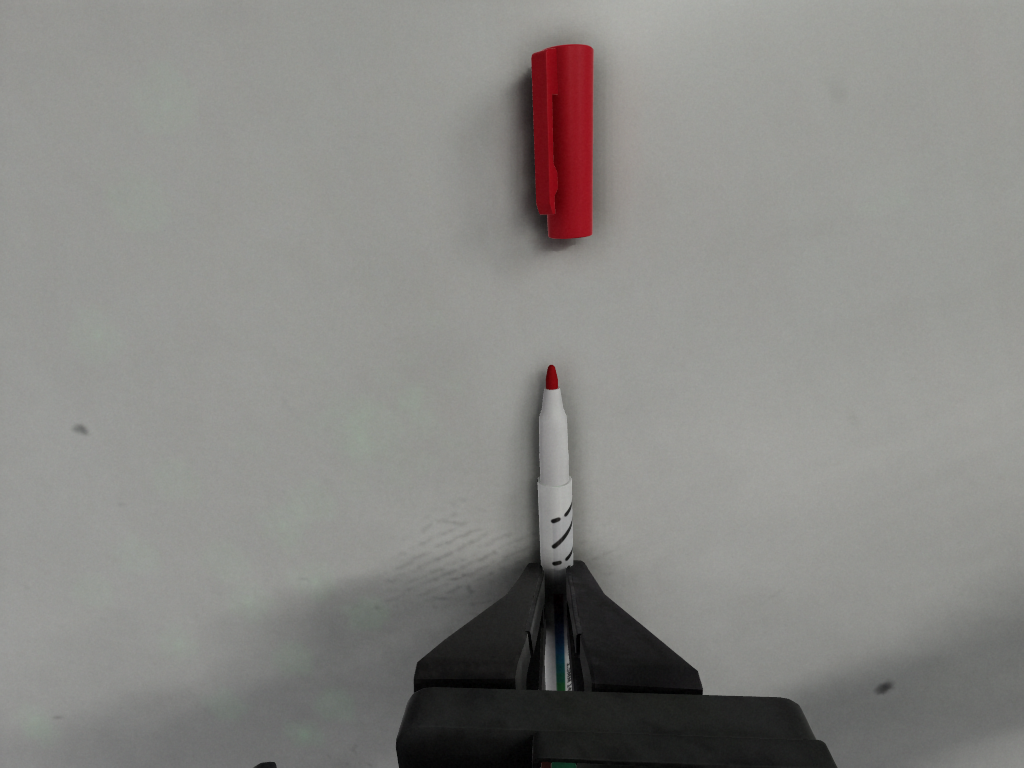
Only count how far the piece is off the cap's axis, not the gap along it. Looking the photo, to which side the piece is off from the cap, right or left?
Left
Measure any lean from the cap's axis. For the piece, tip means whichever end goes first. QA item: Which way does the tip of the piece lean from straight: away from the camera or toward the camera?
The tip leans 2° away from the camera.
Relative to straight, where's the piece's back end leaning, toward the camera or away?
It's leaning toward the camera.
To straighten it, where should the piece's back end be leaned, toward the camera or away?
It should be leaned away from the camera.
